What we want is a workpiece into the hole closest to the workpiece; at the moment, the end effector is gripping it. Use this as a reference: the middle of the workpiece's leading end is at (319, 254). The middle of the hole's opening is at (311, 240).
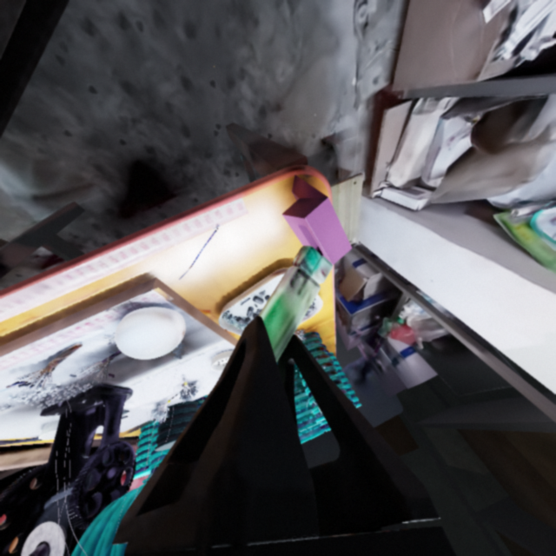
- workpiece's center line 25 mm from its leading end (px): (301, 285)
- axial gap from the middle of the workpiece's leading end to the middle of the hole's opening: 6 mm
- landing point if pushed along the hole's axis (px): (325, 249)
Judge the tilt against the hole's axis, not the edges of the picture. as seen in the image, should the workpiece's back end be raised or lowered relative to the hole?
it should be raised.
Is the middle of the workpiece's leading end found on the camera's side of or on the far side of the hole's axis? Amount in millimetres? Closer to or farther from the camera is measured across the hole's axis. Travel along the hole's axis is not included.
Can't tell exactly from this view: probably between 20 mm to the camera's side and 8 mm to the camera's side. A closer look or another angle would help.
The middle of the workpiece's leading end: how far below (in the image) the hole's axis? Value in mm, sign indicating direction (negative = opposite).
12
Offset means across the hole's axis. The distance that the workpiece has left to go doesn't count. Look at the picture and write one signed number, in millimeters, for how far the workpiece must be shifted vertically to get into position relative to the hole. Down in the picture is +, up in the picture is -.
-12 mm
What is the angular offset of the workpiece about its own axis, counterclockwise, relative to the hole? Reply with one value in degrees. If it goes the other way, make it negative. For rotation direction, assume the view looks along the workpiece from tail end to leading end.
3.6
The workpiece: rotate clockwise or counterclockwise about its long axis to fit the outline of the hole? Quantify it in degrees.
clockwise, 3.6°
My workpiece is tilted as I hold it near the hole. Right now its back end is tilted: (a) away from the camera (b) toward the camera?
b
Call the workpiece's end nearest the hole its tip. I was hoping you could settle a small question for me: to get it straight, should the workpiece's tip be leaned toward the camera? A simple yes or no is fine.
Yes
